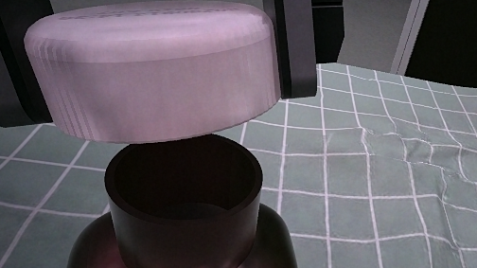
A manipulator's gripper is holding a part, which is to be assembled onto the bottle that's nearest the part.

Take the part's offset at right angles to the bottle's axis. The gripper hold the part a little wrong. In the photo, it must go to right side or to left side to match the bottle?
Right side
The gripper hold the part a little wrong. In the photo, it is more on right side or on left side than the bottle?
Left side
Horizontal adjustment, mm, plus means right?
1.9 mm
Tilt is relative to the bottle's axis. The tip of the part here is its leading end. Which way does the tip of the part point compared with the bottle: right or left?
Right
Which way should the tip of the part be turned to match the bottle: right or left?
Left
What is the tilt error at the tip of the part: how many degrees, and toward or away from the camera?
13.4° toward the camera
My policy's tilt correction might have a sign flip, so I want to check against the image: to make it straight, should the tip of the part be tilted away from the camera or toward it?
The tip should be tilted away from the camera.
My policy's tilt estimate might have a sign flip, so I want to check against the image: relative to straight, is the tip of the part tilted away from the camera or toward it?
The tip is tilted toward the camera.
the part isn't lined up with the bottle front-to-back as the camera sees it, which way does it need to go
back, away from the camera
